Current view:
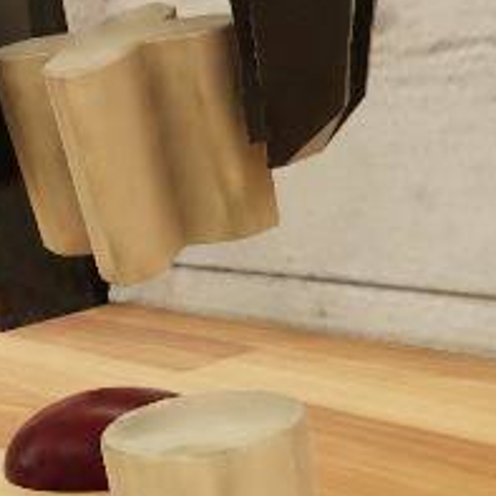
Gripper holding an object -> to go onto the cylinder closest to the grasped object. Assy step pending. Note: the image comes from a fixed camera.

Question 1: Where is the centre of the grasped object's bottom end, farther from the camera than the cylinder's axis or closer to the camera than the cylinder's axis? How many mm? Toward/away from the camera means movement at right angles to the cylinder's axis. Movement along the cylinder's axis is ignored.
farther, 9.8 mm
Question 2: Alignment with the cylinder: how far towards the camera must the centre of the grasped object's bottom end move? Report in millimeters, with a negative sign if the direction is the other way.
+9.8
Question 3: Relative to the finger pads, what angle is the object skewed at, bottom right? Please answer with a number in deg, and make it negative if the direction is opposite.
0
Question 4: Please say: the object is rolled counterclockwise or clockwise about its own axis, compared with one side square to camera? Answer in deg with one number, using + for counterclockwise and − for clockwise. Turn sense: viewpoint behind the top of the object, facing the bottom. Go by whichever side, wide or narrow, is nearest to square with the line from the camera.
+25
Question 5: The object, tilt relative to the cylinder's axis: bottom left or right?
right
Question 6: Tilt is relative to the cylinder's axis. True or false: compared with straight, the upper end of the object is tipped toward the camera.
True
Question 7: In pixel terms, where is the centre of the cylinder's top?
(203, 419)
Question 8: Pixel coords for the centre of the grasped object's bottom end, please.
(160, 235)
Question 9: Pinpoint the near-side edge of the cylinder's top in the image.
(209, 452)
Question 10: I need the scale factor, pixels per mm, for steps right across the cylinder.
7.2
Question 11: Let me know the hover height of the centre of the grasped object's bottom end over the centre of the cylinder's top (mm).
23.1 mm
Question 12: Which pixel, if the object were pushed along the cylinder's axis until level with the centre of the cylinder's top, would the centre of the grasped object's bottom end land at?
(188, 401)
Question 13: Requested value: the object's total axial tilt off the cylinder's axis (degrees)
12 deg
